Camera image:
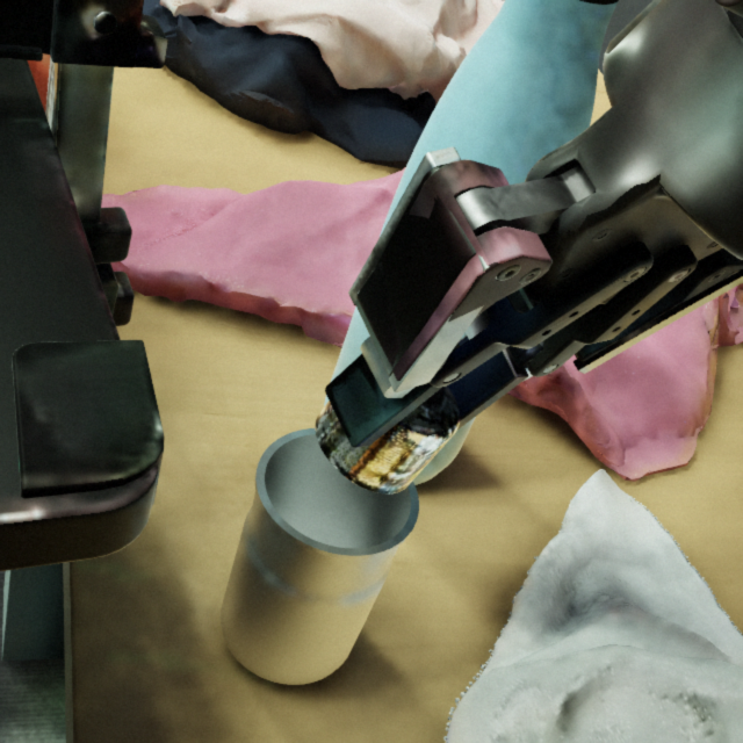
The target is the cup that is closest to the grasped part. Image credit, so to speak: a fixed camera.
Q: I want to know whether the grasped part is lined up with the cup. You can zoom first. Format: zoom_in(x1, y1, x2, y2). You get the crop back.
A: zoom_in(190, 260, 520, 590)
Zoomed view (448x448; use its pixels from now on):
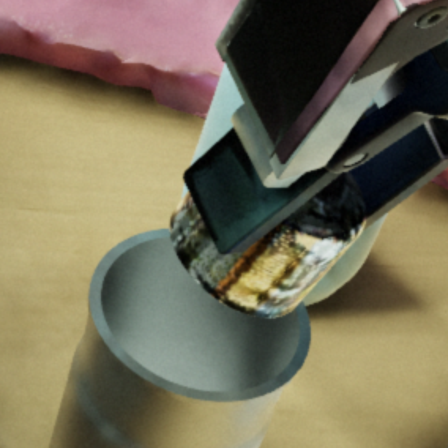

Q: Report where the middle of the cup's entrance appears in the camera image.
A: (201, 311)

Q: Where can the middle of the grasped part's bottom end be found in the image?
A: (235, 257)

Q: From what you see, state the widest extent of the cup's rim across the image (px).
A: 205 px

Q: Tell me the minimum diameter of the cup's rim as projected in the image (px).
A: 147 px

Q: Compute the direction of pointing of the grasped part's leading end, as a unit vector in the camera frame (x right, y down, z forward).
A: [-0.52, 0.67, 0.53]

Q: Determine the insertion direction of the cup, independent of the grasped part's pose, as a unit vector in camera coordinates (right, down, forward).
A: [-0.27, 0.73, 0.63]

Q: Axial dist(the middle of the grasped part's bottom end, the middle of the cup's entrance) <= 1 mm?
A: No

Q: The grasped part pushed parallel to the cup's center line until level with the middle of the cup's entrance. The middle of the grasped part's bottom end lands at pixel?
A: (211, 319)

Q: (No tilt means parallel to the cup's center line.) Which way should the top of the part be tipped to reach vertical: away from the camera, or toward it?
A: toward

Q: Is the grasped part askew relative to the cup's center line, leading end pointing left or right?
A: Left

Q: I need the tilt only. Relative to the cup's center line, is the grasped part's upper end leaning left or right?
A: Right

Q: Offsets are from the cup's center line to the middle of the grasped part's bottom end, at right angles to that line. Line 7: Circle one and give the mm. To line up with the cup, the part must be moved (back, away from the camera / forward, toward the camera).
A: Back, away from the camera, 1 mm

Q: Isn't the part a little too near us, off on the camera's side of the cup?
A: Yes
